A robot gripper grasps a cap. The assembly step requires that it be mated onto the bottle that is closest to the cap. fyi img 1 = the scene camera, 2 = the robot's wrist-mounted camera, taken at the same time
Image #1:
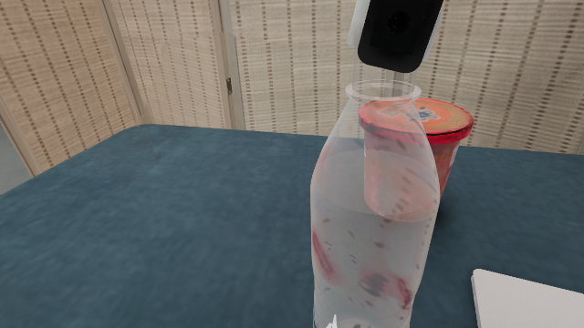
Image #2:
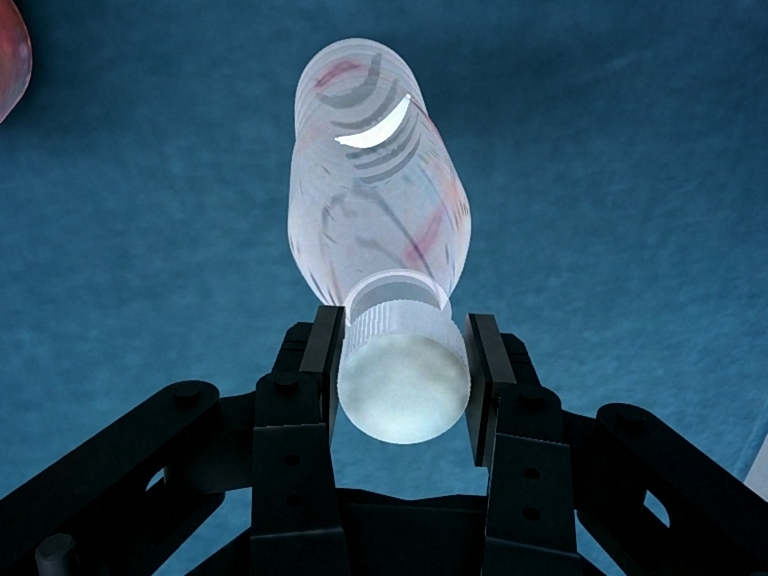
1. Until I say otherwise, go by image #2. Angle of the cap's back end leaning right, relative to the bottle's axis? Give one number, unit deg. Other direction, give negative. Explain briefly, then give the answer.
Leading end at (403, 355)
10 mm back along its center line: (403, 374)
If it were straight, that would be at (408, 381)
The difference has a component of 3.3 px left
At about 3.98 px/mm, that's 3.3 / 3.98 = 0.8 mm
Its back end leans asin(0.8 / 10) = 5° that way, so its leading end points right
Answer: -5

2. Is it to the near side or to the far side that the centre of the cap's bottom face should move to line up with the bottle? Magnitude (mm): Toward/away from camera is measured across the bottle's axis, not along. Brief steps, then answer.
Image #2: leading end at (403, 355), bottle at (396, 319)
Image #1: leading end at (385, 51), bottle at (382, 88)
Let g be the gap along the axis, d the offset away from image #2's camera, and s the offset to the right in image #2
s ≈ 0.3 mm
In image #2 it looks 9.6 mm out along the axis: 0.62 g + 0.79 d = 9.6
In image #1 it looks 14.6 mm out along the axis: 0.96 g - 0.04 d - 0.27 s = 14.6
Solving: g = 15.3 mm, d = 0.1 mm
Answer: near side, 0.1 mm

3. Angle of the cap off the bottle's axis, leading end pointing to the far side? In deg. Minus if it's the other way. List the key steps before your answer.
Leading end at (403, 355)
10 mm back along its center line: (403, 374)
If it were straight, that would be at (408, 381)
The difference has a component of 6.2 px to the near side
At about 2.93 px/mm, that's 6.2 / 2.93 = 2.1 mm
Its back end leans asin(2.1 / 10) = 12° that way, so its leading end points to the far side
Answer: 12
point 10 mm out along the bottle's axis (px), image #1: (384, 64)
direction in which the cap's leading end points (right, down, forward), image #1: [-0.18, 0.88, 0.44]
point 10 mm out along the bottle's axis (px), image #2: (400, 342)
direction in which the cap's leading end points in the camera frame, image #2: [0.02, -0.40, 0.92]
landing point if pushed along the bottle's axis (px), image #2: (397, 320)
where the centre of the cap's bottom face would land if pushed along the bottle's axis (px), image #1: (381, 88)
